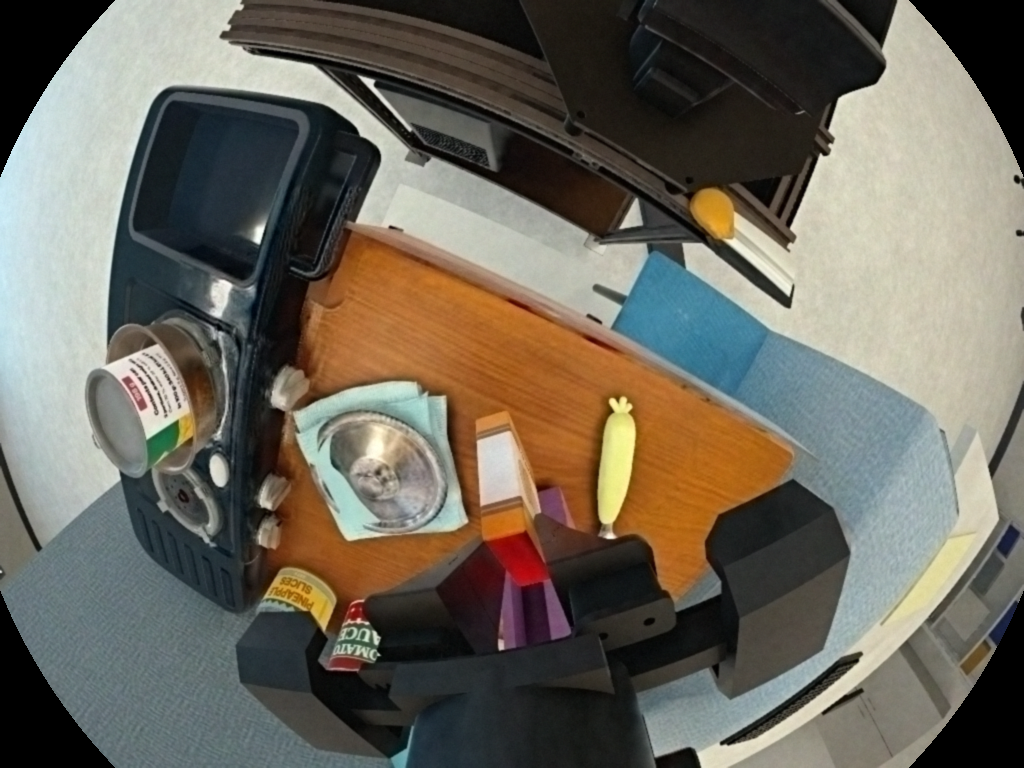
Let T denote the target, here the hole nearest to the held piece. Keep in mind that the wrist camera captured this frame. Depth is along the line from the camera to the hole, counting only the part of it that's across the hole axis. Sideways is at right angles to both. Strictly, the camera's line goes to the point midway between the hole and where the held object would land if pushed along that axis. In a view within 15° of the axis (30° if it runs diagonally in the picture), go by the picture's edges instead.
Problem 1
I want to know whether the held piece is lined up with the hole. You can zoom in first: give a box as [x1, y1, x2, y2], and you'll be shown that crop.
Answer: [420, 420, 740, 740]
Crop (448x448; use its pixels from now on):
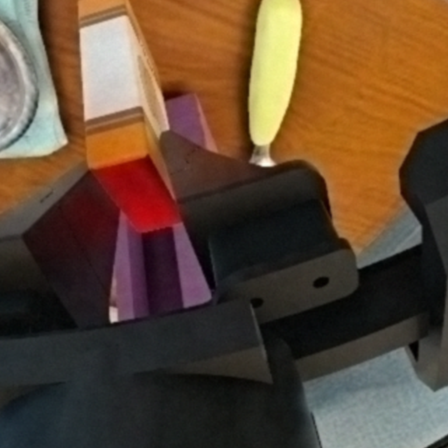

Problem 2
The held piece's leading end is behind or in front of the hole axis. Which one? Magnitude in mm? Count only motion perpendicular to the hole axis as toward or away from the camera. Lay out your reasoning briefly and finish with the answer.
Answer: Leading end at (149, 144), hole at (151, 247)
Gap along the axis ≈ 32.2 mm
Pushed straight in, it lands at (172, 186)
Its miss has a component of 42.0 px away from the viewer
Scale that way ≈ 2.04 px/mm
Offset = 42.0 / 2.04 = 20.6 mm
Answer: behind, 20.6 mm

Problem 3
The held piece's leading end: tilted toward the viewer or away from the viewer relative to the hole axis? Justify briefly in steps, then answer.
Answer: Leading end at (149, 144)
30 mm back along its center line: (125, 98)
If it were straight, that would be at (122, 94)
The difference has a component of 4.7 px toward the viewer
At about 2.09 px/mm, that's 4.7 / 2.09 = 2.2 mm
Its back end leans asin(2.2 / 30) = 4° that way, so its leading end points away from the viewer
Answer: away

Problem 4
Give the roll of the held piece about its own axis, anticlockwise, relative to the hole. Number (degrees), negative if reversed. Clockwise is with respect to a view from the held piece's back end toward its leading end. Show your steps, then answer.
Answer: Across its leading end, its midline runs from (127, 150) to (171, 138)
Matched to the hole, that would run from (127, 149) to (171, 138)
So it's rolled about 1° anticlockwise
Answer: 1
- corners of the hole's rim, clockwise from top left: (123, 178), (164, 168), (186, 327), (135, 336)
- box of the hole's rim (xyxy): [123, 168, 186, 336]
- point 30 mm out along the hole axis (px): (126, 213)
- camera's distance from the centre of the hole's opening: 21.8 cm
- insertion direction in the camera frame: [0.32, 0.80, 0.51]
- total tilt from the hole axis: 4°
